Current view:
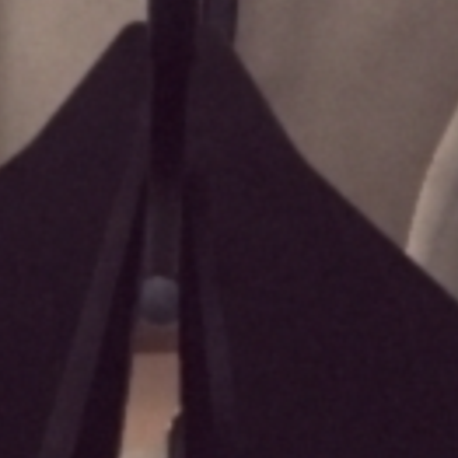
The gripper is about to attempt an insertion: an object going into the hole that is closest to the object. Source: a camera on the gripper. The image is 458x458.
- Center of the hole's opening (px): [159, 300]
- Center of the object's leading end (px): [163, 265]
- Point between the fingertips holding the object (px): [171, 68]
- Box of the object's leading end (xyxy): [145, 250, 181, 281]
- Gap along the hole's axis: 3.9 mm
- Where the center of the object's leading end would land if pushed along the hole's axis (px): [158, 280]
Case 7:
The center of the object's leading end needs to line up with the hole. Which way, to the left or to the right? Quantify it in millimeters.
Right, 0.9 mm
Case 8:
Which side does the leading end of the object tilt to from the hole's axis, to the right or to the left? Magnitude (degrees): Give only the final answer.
Right, 6.6 deg
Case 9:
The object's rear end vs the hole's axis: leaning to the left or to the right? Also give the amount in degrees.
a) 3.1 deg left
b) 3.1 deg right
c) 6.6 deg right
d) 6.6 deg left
d
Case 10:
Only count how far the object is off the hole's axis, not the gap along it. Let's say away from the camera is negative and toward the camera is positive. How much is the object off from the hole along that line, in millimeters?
-2.8 mm
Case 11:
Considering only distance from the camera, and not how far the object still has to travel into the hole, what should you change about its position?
Move it closer to the camera
